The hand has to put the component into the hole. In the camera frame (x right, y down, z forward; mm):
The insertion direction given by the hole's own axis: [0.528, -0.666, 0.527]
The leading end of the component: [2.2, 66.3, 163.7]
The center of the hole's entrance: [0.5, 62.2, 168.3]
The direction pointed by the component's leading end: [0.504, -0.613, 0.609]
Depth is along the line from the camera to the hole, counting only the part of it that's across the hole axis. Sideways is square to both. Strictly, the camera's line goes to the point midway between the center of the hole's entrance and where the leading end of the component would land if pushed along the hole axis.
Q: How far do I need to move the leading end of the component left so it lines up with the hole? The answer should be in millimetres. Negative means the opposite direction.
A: 4.4
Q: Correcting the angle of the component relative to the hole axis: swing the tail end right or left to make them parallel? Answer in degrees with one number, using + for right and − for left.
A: -1
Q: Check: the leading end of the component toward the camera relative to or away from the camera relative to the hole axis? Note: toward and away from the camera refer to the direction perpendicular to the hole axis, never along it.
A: Toward
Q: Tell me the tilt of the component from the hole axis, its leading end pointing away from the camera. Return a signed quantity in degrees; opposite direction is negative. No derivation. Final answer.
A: 6
